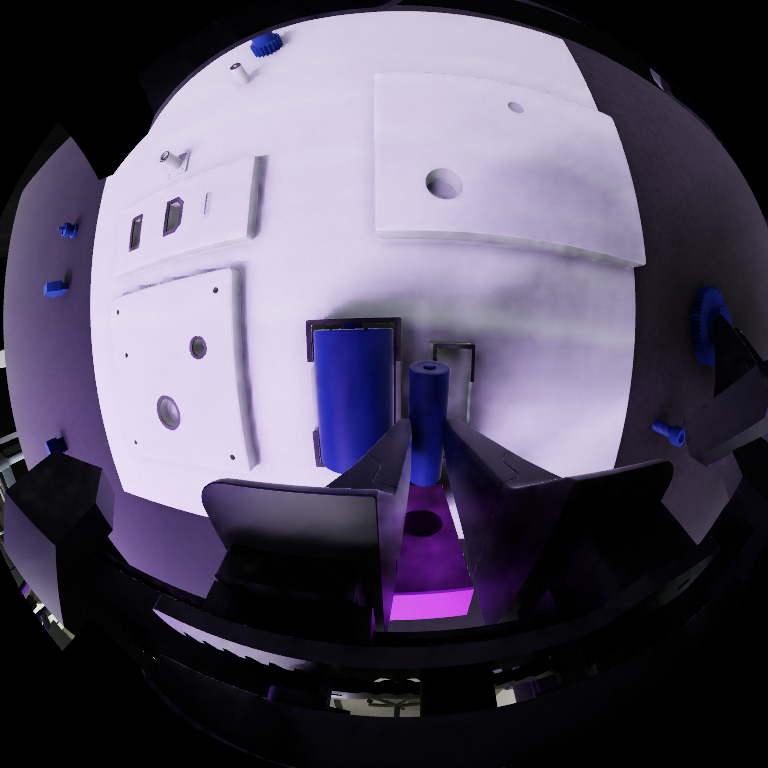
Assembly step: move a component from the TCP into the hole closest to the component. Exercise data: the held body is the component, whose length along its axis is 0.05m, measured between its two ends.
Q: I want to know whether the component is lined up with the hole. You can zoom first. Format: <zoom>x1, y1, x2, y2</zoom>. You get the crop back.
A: <zoom>300, 350, 570, 620</zoom>
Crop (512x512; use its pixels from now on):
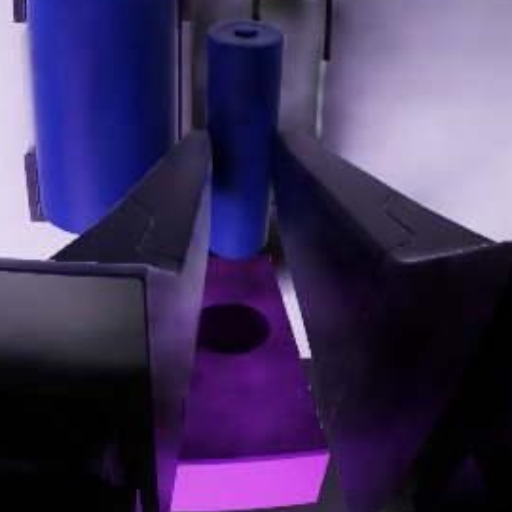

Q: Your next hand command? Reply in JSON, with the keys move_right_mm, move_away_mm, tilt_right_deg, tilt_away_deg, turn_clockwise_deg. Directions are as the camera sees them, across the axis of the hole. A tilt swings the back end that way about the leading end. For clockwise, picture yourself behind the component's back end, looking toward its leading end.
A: {"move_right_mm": -0.2, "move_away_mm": -7.5, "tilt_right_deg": -2, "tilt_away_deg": 12, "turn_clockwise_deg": 0}
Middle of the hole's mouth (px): [229, 327]
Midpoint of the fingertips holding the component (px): [234, 154]
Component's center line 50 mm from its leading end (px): [246, 29]
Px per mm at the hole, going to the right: 4.3
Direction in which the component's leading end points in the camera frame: [0.02, 0.91, 0.40]
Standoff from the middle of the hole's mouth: 20.1 mm
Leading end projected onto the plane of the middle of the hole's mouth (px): [231, 308]
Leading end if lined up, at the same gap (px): [233, 255]
